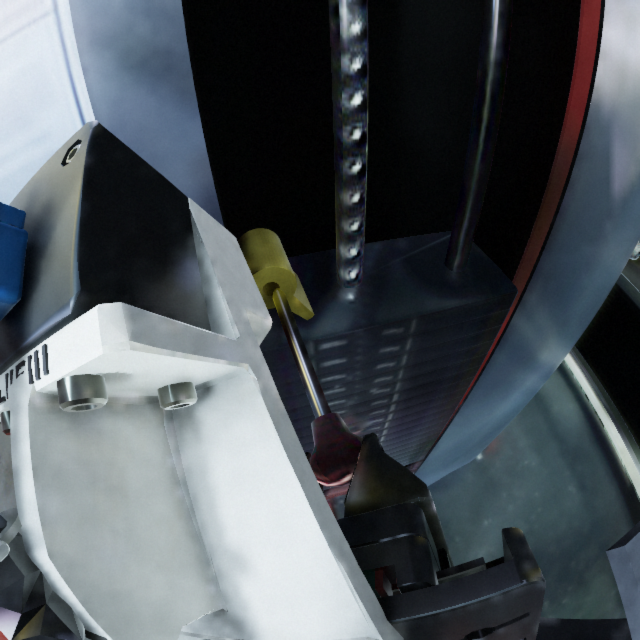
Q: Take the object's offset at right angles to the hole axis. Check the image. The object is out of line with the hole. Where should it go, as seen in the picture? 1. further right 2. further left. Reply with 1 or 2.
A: 2
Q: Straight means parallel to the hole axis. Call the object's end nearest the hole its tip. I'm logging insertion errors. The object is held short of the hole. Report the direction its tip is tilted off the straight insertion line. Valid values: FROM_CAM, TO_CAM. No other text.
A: TO_CAM
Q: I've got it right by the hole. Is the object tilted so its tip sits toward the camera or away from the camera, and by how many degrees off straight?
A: Tip toward the camera, 4°
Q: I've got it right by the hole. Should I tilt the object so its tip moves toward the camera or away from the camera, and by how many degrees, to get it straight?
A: Tip away from the camera, 4°
